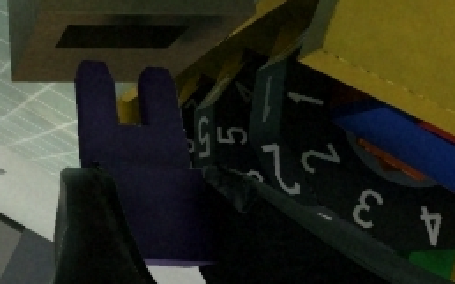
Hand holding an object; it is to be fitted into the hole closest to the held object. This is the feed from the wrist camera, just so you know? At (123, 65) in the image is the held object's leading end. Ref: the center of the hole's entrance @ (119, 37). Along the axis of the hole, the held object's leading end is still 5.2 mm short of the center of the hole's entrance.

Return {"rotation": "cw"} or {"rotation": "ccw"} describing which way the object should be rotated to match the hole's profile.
{"rotation": "ccw"}

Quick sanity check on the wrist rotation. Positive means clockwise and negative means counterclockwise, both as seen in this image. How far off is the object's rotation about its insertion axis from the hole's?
8°

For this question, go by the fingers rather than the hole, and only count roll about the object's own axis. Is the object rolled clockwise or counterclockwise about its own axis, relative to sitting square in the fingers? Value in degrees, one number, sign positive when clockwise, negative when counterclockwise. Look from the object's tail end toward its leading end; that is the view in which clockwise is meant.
9

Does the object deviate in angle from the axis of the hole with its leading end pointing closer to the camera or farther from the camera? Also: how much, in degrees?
6° farther

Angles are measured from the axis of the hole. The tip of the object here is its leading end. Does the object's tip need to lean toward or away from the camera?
It needs to lean toward the camera.

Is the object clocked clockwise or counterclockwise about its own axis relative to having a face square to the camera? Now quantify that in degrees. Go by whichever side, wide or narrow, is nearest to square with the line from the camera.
29° clockwise

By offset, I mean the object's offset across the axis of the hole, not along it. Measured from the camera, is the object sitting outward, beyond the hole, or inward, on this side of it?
Outward
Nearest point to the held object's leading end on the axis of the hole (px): (122, 57)
